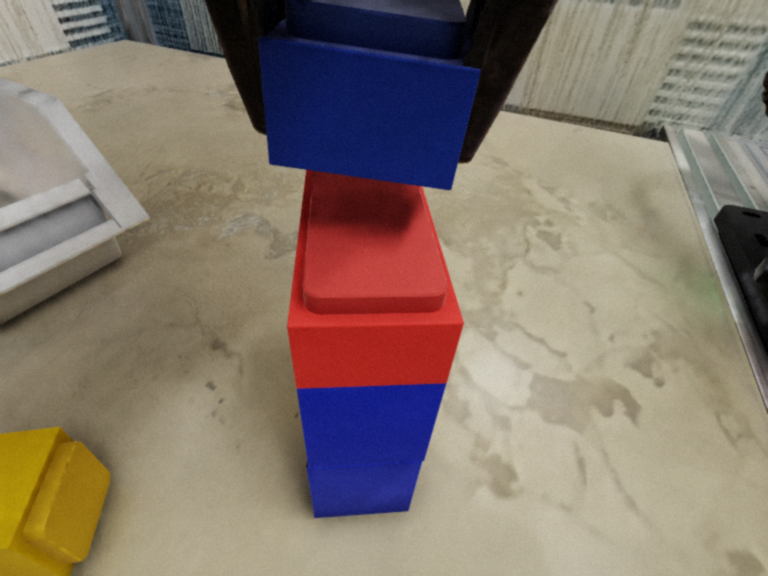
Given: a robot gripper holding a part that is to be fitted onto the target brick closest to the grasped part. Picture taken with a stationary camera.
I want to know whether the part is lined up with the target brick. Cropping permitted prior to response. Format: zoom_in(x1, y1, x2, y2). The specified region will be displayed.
zoom_in(140, 0, 570, 430)
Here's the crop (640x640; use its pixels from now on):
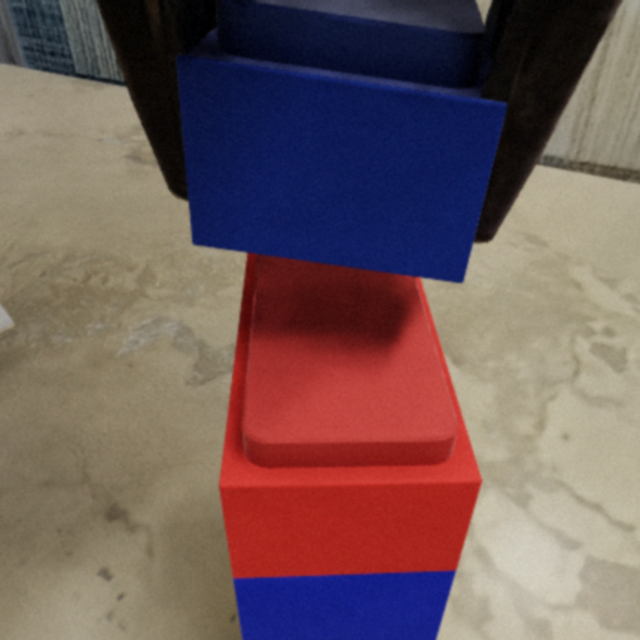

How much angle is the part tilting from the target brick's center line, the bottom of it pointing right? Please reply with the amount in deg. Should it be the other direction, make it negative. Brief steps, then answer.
Bottom at (343, 209)
20 mm back along its center line: (358, 37)
If it were straight, that would be at (349, 36)
The difference has a component of 8.9 px right
At about 8.82 px/mm, that's 8.9 / 8.82 = 1.0 mm
Its top leans asin(1.0 / 20) = 3° that way, so its bottom points left
Answer: -3

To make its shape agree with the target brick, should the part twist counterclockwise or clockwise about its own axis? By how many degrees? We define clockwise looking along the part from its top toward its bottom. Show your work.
Across its bottom, its midline runs from (226, 192) to (459, 226)
Matched to the target brick, that would run from (222, 200) to (457, 217)
So it's rolled about 10° clockwise
Answer: 10 deg counterclockwise

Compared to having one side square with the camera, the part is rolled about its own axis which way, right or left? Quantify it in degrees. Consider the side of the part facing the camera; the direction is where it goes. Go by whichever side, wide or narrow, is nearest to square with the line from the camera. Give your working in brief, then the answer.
Across its bottom, its midline runs from (226, 192) to (459, 226)
Square to the camera, that would run from (224, 195) to (458, 222)
So it's rolled about 4° left
Answer: 4 deg left

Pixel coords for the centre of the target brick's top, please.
(340, 307)

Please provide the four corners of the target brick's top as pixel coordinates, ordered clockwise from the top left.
(259, 222), (402, 226), (465, 438), (237, 442)

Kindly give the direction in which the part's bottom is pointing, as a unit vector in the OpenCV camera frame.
[-0.11, 0.73, 0.68]

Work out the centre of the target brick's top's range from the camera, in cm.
9.5 cm

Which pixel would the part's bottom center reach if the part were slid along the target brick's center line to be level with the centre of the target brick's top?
(339, 308)

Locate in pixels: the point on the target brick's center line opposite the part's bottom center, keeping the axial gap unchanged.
(344, 208)

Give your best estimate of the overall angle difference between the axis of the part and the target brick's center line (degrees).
3
